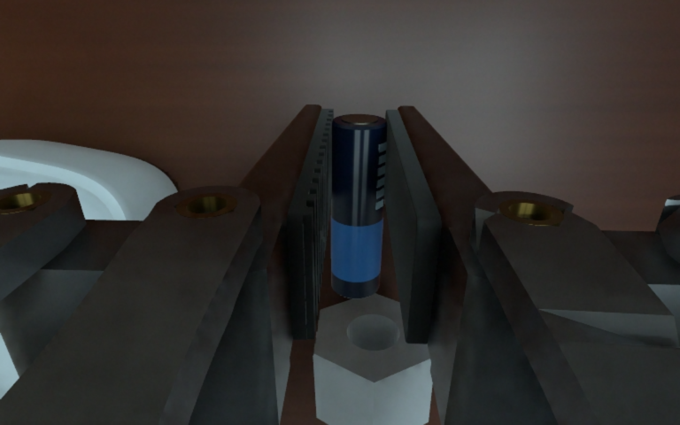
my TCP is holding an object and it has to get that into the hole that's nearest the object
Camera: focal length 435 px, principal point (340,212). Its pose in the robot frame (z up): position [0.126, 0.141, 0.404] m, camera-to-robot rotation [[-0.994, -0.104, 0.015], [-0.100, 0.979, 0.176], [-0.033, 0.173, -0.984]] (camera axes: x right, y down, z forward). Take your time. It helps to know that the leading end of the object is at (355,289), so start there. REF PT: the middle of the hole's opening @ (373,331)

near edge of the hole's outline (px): (373,350)
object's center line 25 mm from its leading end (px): (357,212)
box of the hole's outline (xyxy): [346, 314, 399, 350]
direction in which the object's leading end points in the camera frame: [-0.01, 0.90, 0.43]
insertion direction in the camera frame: [0.02, 0.90, 0.44]
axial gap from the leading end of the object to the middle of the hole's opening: 10 mm
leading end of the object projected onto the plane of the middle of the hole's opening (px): (355,317)

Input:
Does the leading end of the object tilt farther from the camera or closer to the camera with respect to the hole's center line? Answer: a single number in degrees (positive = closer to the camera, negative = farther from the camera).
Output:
1

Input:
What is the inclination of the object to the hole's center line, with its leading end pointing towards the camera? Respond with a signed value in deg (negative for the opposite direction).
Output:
1

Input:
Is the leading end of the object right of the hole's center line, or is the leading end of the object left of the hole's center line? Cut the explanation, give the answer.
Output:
left

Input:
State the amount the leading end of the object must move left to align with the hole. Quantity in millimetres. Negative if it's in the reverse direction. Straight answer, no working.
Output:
-5

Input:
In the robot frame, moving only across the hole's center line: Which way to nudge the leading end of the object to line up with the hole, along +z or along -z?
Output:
+z

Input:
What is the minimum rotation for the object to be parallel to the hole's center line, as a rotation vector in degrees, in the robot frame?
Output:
[-1, 0, 1]

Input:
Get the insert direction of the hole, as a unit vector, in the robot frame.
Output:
[-0.10, 0.95, -0.28]

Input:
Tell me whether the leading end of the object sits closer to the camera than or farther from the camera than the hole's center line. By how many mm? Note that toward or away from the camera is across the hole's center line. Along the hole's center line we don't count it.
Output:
6 mm farther

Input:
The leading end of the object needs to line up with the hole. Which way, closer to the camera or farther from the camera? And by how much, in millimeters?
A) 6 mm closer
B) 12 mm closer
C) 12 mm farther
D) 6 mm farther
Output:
A

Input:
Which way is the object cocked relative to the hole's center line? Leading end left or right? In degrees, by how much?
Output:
1° left
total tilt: 2°
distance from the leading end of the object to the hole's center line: 8 mm
